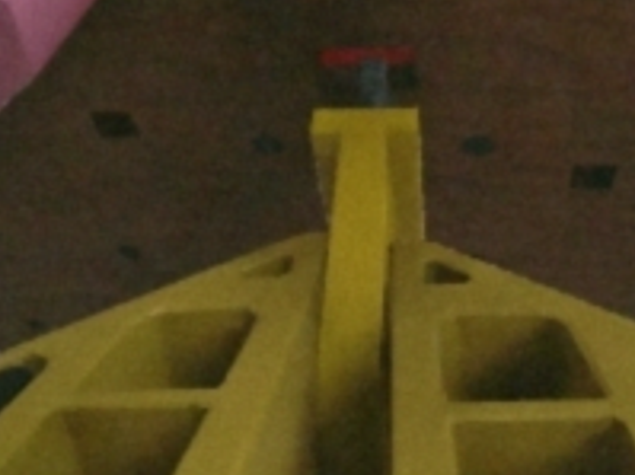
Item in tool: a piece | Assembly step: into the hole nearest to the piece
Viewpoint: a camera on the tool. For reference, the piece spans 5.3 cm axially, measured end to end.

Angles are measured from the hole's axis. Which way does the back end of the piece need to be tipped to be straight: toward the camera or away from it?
The back end needs to be tipped away from the camera.

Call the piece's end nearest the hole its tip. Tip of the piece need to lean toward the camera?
Yes

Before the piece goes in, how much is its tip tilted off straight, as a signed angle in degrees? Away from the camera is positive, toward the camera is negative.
+2°

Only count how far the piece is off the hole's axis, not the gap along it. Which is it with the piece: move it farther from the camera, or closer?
Move it closer to the camera, 1.2 mm.

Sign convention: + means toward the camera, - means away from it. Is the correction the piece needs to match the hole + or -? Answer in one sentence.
The correction is +.

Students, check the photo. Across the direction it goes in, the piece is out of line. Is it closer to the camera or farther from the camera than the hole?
Farther

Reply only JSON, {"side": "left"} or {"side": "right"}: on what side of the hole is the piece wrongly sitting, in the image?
{"side": "right"}

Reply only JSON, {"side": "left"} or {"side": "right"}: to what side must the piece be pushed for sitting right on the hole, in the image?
{"side": "left"}
